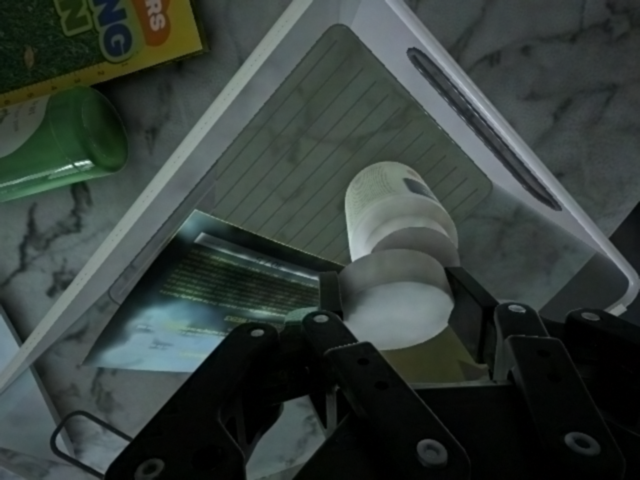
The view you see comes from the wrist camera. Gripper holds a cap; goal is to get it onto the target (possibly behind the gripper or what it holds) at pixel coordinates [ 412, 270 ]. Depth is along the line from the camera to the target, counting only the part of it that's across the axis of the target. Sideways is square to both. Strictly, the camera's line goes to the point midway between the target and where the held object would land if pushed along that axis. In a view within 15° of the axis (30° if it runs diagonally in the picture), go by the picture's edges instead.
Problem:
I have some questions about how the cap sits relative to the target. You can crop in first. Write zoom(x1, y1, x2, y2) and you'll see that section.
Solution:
zoom(230, 160, 490, 420)
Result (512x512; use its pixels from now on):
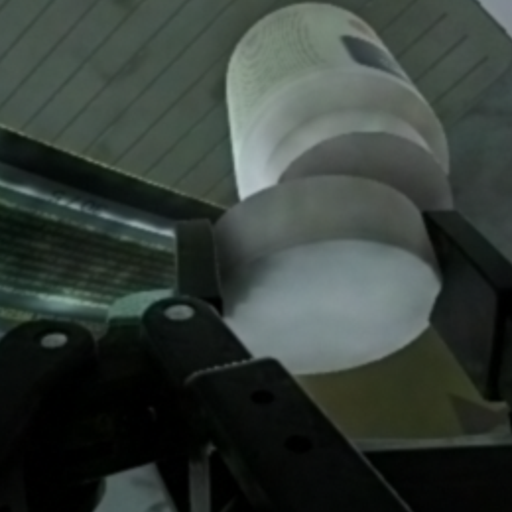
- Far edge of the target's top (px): (382, 291)
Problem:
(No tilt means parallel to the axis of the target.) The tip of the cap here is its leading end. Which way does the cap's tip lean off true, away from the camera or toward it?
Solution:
Toward
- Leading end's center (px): (311, 251)
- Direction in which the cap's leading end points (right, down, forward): [-0.04, -0.70, 0.71]
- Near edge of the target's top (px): (334, 135)
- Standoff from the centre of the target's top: 10 mm
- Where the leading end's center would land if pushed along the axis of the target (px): (305, 228)
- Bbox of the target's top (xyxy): [267, 132, 453, 293]
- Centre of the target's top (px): (359, 216)
